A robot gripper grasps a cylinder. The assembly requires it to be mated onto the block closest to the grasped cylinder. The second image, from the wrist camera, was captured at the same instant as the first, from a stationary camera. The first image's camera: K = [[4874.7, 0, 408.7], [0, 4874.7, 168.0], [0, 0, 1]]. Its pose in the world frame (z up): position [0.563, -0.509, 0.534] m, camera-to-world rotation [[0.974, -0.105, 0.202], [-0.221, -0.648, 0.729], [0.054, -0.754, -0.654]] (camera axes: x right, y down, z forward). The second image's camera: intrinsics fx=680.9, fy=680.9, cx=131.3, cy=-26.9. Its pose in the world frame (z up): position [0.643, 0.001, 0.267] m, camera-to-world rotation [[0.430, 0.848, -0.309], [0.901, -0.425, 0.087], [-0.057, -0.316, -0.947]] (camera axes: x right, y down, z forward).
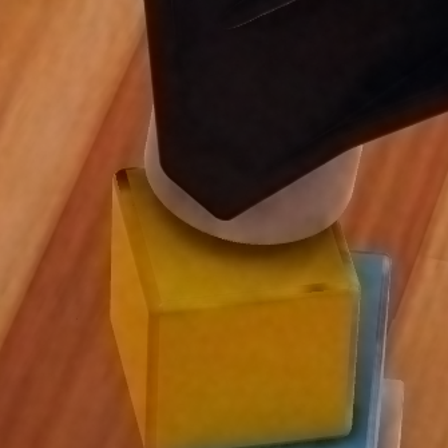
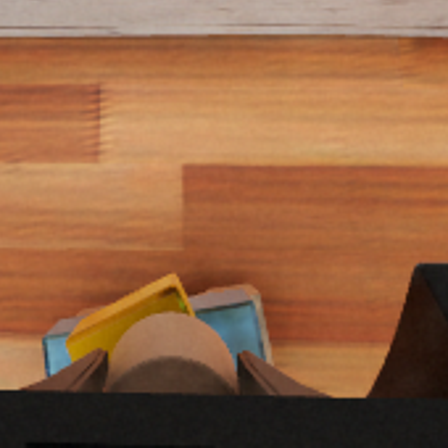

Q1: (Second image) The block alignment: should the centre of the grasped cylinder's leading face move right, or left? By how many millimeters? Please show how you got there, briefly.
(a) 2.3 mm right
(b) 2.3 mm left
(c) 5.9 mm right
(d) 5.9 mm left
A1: Leading end at (171, 380), block at (146, 375)
Gap along the axis ≈ 4.2 mm
Pushed straight on, it lands at (171, 376)
Its miss has a component of 25.5 px right
Scale that way ≈ 4.33 px/mm
Offset = 25.5 / 4.33 = 5.9 mm
Final answer: d
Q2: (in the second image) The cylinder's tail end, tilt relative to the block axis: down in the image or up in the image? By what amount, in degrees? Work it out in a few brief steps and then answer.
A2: Leading end at (171, 380)
10 mm back along its center line: (171, 398)
If it were straight, that would be at (171, 392)
The difference has a component of 6.2 px down in the image
At about 5.42 px/mm, that's 6.2 / 5.42 = 1.1 mm
Its tail end leans asin(1.1 / 10) = 6° that way, so its leading end points up in the image
Final answer: down, 6°
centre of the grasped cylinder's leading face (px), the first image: (248, 174)
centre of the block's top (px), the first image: (235, 224)
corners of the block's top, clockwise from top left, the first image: (111, 165), (317, 143), (362, 285), (150, 309)
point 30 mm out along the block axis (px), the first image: (242, 56)
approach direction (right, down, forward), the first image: [-0.05, 0.75, 0.65]
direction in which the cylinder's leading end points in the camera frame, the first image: [-0.17, 0.73, 0.67]
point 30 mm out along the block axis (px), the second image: (140, 413)
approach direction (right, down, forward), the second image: [0.06, 0.32, 0.95]
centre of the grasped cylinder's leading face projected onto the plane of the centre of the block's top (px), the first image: (247, 197)
